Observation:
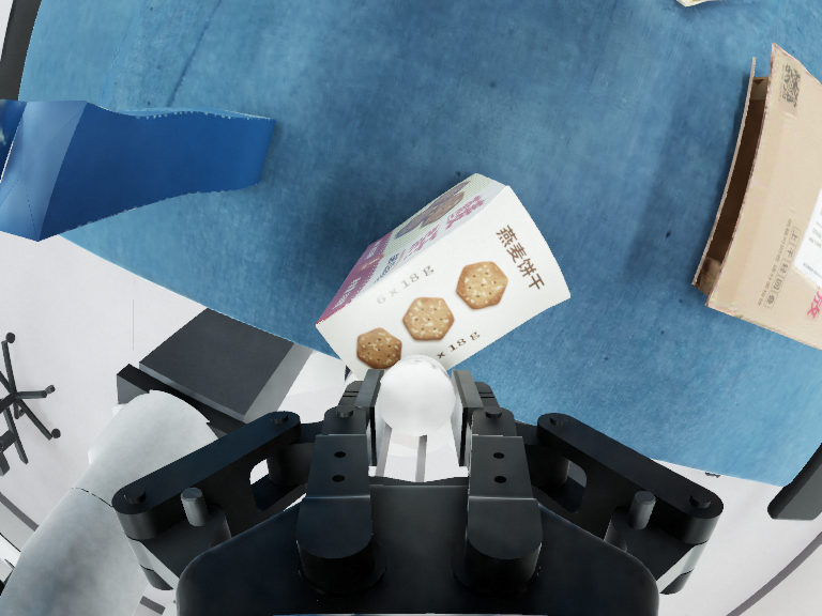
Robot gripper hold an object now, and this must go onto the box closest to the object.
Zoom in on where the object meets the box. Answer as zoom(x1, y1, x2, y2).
zoom(240, 180, 530, 470)
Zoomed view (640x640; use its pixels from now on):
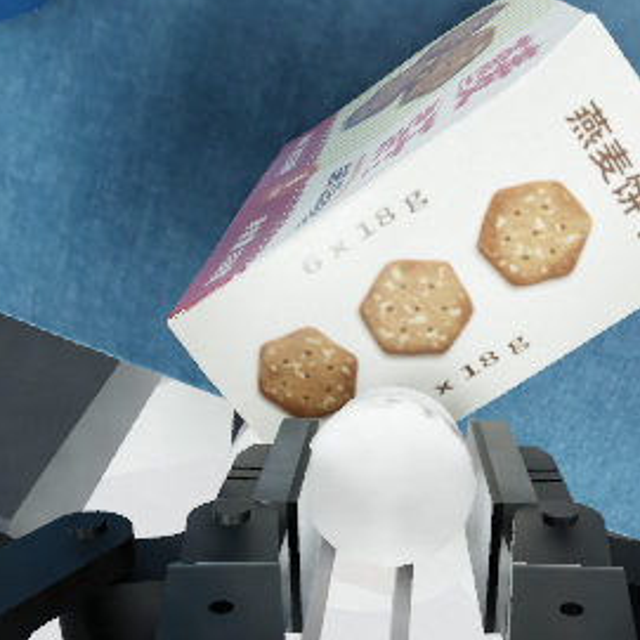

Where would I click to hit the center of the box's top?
(384,331)

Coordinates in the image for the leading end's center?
(393,454)

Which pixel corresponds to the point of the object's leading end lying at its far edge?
(384,520)

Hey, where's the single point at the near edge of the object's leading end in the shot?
(403,386)

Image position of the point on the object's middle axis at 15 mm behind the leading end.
(389,476)

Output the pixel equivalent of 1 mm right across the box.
5.6

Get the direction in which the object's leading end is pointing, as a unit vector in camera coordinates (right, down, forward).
[0.06, -0.05, 1.00]

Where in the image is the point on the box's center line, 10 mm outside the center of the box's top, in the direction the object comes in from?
(380,356)

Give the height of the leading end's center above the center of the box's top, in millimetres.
8.5

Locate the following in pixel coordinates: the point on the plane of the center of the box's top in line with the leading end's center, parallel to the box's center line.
(396,430)

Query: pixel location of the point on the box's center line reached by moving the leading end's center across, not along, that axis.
(381,352)

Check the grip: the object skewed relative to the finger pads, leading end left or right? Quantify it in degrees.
2.3° right

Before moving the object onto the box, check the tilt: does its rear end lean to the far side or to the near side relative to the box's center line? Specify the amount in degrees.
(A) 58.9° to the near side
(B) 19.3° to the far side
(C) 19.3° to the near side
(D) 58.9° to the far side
C

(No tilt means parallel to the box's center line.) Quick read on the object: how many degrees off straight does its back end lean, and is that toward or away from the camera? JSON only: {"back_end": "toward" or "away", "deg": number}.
{"back_end": "toward", "deg": 19.3}

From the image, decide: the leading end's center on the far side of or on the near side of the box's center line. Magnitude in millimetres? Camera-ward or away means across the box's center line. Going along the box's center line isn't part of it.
20.4 mm to the far side

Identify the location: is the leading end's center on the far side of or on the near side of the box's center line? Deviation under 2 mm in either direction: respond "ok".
Far side
